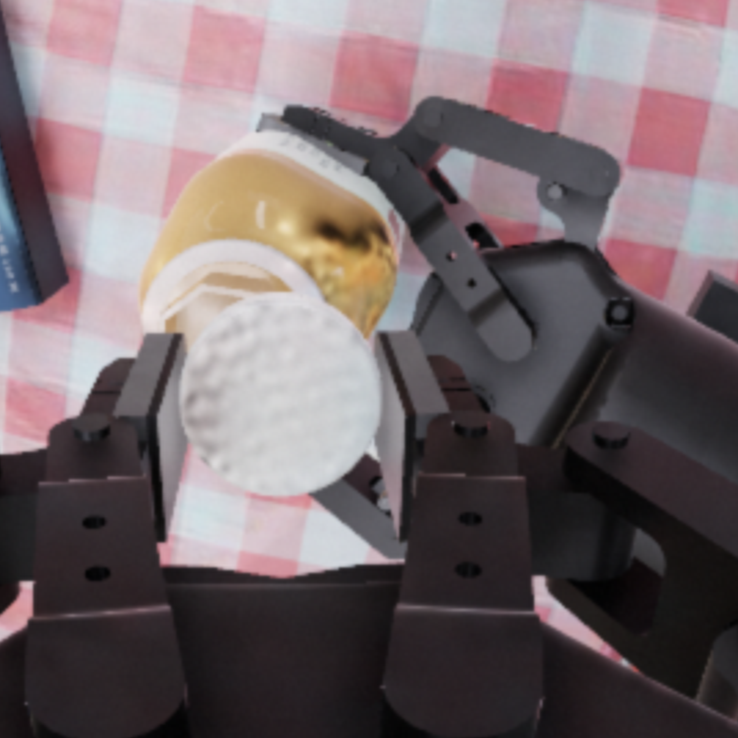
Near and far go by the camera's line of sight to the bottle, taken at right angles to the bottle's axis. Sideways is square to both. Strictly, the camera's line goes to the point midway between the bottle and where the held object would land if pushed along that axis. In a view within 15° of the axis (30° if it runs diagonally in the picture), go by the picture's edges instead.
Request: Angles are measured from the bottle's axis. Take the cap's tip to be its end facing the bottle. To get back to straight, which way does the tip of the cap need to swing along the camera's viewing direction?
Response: Toward the camera

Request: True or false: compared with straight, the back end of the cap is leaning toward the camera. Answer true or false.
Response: true

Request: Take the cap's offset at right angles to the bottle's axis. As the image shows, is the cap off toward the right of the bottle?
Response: Yes

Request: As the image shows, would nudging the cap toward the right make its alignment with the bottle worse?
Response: Yes

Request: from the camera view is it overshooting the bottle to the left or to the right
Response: to the right
